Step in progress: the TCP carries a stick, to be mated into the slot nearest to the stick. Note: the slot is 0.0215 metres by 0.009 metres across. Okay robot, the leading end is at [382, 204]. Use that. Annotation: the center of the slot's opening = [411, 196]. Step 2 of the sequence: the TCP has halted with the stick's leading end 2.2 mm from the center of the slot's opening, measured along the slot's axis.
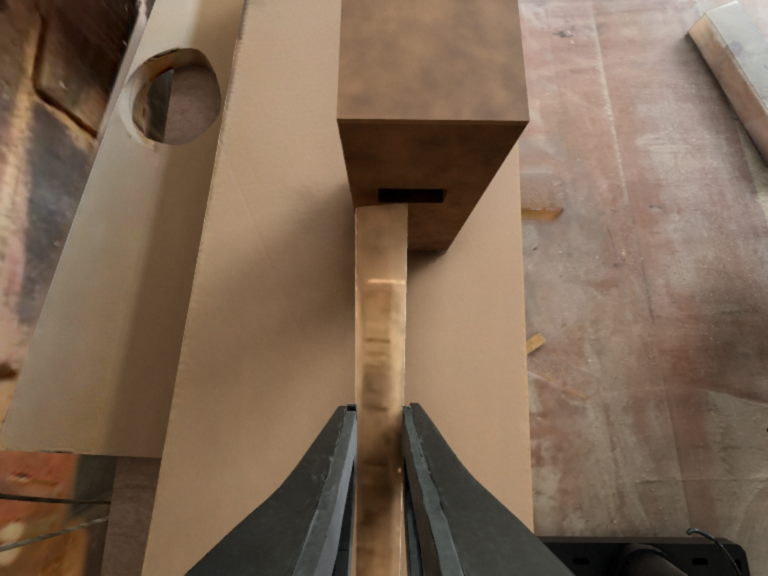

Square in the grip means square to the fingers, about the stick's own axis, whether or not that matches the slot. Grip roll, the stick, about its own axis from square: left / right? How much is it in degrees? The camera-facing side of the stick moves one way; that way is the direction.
0 degrees
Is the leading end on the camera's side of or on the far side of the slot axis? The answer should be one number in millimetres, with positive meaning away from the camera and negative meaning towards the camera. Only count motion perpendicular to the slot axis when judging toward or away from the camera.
1.2
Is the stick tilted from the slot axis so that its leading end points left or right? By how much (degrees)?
0 degrees
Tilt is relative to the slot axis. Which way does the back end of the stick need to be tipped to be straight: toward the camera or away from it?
The back end needs to be tipped toward the camera.
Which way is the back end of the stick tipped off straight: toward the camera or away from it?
The back end is tipped away from the camera.
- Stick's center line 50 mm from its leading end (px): [383, 365]
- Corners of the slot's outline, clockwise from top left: [377, 188], [448, 189], [443, 203], [377, 202]
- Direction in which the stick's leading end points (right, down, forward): [-0.01, -1.00, 0.10]
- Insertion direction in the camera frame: [0.01, -0.98, 0.20]
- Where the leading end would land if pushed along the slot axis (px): [382, 198]
